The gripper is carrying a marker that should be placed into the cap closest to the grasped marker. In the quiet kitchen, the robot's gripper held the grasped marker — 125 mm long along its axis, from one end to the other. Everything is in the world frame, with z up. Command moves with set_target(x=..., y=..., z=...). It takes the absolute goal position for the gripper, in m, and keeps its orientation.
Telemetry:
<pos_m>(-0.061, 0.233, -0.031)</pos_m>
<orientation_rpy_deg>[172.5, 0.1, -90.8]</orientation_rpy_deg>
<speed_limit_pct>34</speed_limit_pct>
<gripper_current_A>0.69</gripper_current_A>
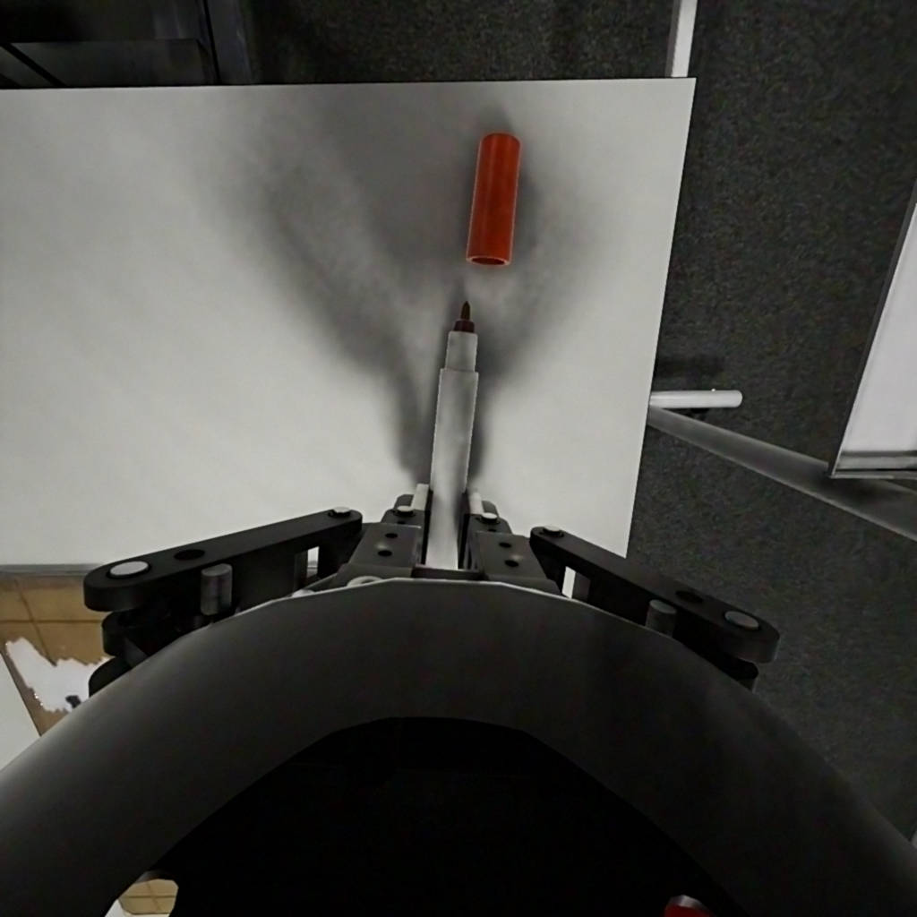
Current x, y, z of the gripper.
(-0.061, 0.233, -0.031)
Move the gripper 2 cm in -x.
set_target(x=-0.081, y=0.233, z=-0.031)
